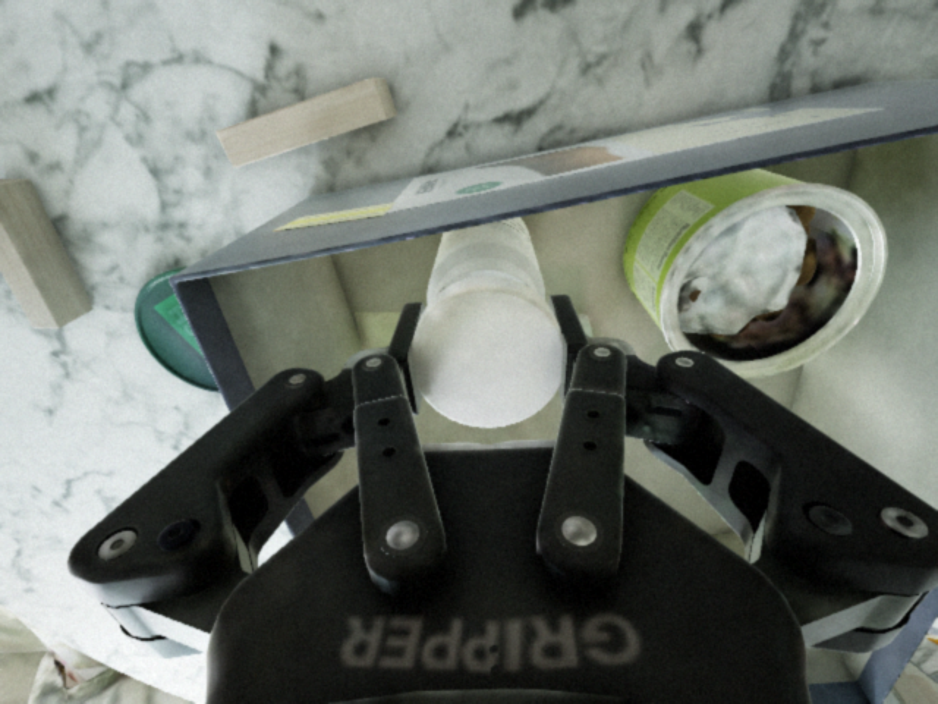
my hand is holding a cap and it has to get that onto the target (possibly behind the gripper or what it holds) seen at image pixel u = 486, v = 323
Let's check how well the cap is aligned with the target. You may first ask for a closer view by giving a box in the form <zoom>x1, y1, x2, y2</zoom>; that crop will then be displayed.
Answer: <zoom>360, 200, 580, 420</zoom>
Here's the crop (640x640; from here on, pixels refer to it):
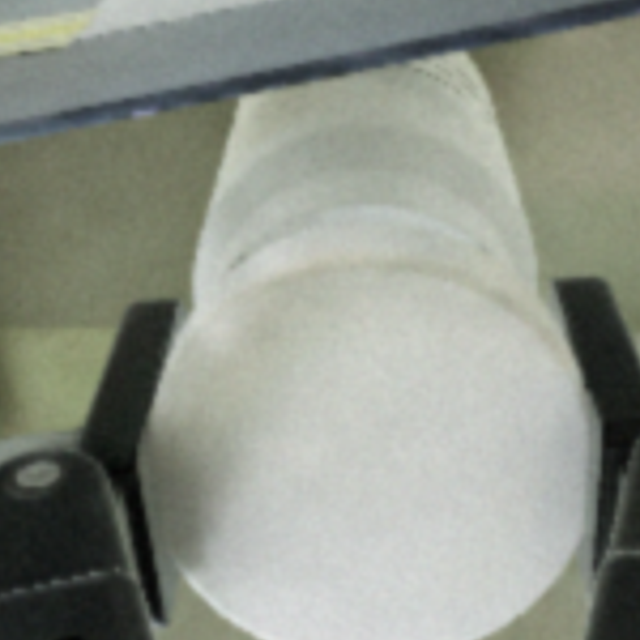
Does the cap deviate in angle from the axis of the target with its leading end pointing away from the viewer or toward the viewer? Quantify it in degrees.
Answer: 5.5° away
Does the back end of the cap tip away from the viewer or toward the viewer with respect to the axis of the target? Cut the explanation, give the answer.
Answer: toward
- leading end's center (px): (369, 425)
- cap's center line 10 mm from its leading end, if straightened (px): (369, 473)
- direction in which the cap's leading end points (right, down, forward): [0.03, -0.43, 0.90]
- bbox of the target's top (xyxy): [200, 202, 532, 499]
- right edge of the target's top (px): (532, 359)
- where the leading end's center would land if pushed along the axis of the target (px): (368, 356)
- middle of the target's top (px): (365, 360)
